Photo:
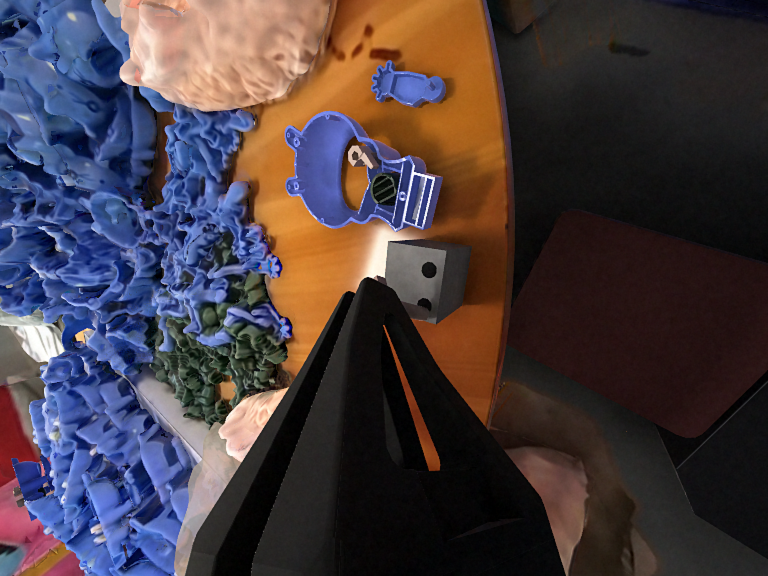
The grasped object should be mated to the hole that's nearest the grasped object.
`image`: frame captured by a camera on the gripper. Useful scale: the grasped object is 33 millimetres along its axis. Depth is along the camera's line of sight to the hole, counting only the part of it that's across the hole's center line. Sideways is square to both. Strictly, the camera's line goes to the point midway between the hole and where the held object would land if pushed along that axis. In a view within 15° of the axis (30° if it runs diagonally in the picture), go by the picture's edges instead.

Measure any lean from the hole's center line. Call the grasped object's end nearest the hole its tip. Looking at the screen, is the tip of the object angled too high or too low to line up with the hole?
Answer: Too low
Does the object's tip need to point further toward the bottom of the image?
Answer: No
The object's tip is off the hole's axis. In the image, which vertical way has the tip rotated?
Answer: Down
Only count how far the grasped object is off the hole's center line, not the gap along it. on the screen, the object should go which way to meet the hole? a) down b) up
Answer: b
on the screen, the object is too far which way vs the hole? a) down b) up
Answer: a
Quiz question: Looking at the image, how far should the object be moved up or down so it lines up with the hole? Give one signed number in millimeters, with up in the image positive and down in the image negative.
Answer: +3.2 mm
